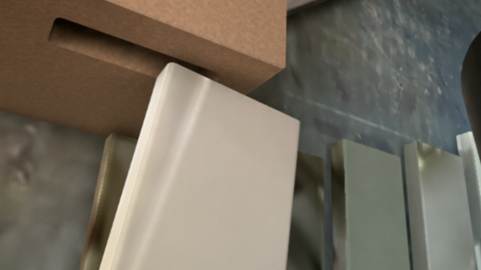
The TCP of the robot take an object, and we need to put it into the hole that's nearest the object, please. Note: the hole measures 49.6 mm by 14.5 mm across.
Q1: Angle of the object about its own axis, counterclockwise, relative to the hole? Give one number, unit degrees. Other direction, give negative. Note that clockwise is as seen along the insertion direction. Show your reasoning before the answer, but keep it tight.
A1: Across its leading end, its midline runs from (162, 70) to (291, 128)
Matched to the hole, that would run from (163, 69) to (290, 129)
So it's rolled about 2° counterclockwise
Answer: +2

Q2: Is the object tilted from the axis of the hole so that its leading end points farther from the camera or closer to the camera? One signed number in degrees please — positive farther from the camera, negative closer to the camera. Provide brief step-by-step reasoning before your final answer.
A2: Leading end at (231, 101)
30 mm back along its center line: (214, 188)
If it were straight, that would be at (224, 193)
The difference has a component of 2.9 px closer to the camera
At about 0.98 px/mm, that's 2.9 / 0.98 = 3.0 mm
Its back end leans asin(3.0 / 30) = 6° that way, so its leading end points farther from the camera
Answer: +6

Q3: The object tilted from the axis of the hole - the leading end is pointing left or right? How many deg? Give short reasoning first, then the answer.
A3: Leading end at (231, 101)
30 mm back along its center line: (214, 188)
If it were straight, that would be at (224, 193)
The difference has a component of 11.5 px left
At about 3.46 px/mm, that's 11.5 / 3.46 = 3.3 mm
Its back end leans asin(3.3 / 30) = 6° that way, so its leading end points right
Answer: 6 deg right

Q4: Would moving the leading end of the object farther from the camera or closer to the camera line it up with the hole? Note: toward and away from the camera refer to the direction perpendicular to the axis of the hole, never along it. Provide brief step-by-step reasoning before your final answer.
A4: Leading end at (231, 101), hole at (139, 59)
Gap along the axis ≈ 5.3 mm
Pushed straight in, it lands at (232, 86)
Its miss has a component of 14.6 px farther from the camera
Scale that way ≈ 1.62 px/mm
Offset = 14.6 / 1.62 = 9.0 mm
Answer: closer
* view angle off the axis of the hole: 59 deg
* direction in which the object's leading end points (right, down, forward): [0.15, -0.86, 0.49]
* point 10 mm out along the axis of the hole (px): (134, 89)
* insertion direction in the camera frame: [0.06, -0.92, 0.39]
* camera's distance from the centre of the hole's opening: 13.5 cm
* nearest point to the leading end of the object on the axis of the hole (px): (136, 74)
